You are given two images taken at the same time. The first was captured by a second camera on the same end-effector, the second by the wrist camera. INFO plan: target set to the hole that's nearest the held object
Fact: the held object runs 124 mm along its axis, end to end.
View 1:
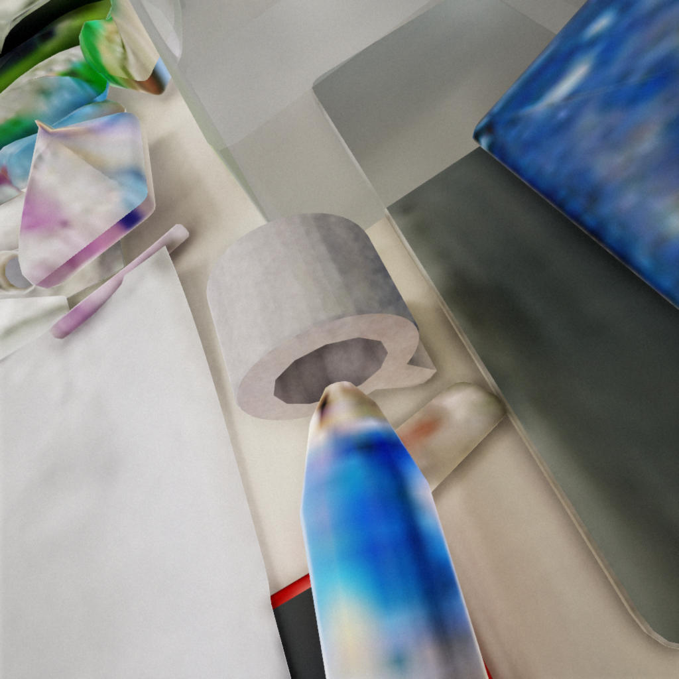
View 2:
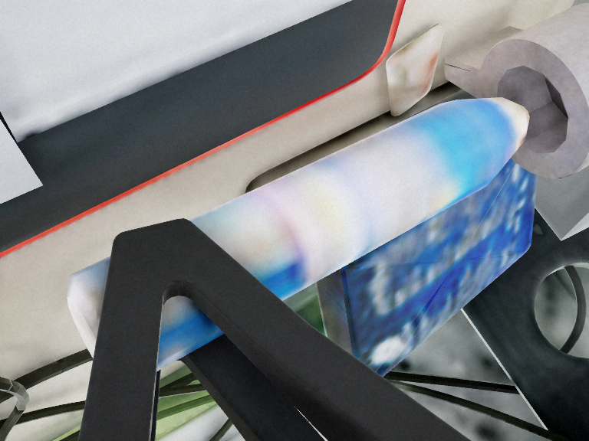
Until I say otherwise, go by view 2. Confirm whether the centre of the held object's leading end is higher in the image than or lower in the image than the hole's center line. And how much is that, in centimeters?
0.0 cm
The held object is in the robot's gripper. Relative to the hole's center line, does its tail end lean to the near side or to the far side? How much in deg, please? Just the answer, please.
8° to the near side
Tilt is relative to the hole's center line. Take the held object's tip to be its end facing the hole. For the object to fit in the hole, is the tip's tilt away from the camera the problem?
Yes
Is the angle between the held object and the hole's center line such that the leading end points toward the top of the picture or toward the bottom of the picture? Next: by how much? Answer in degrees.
1° down
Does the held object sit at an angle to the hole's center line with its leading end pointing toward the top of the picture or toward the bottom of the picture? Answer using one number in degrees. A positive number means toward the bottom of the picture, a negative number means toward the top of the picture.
1
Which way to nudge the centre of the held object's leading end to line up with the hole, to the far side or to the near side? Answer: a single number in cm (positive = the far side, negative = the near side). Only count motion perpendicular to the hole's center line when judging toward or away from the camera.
0.0
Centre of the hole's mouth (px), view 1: (331, 373)
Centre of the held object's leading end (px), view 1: (338, 387)
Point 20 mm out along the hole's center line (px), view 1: (368, 462)
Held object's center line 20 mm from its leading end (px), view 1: (361, 485)
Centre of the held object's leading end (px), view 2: (520, 115)
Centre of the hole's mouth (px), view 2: (530, 110)
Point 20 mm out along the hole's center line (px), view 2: (474, 140)
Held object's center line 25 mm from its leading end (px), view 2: (455, 148)
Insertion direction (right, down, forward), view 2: [0.84, -0.44, 0.31]
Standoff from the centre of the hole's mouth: 0.3 cm
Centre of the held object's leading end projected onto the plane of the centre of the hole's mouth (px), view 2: (529, 110)
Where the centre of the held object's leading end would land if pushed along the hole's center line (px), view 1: (332, 373)
